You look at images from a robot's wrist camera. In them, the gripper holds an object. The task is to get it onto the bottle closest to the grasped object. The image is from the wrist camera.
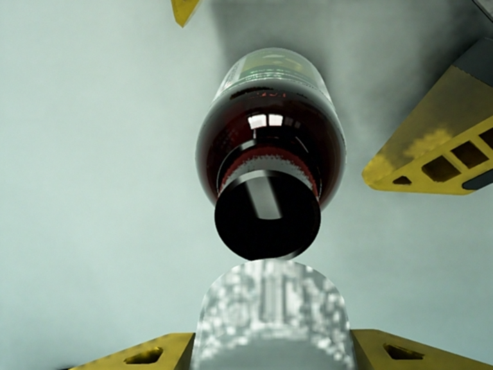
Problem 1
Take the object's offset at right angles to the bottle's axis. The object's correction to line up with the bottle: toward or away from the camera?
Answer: Toward
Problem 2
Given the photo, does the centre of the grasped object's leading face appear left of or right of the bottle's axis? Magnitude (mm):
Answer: 2 mm right
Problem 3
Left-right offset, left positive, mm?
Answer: -2 mm
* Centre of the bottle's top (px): [267, 219]
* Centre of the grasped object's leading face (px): [273, 320]
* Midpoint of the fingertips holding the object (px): [272, 353]
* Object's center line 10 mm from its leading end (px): [273, 356]
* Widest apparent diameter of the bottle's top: 107 px
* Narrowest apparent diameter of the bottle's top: 94 px
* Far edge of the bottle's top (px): [266, 264]
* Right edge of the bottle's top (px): [321, 220]
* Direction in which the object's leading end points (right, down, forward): [0.05, -0.41, 0.91]
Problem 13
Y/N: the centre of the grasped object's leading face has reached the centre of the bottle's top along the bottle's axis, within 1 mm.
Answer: No
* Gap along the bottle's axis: 23 mm
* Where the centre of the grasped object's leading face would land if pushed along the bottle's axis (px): [274, 256]
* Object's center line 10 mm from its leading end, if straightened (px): [272, 357]
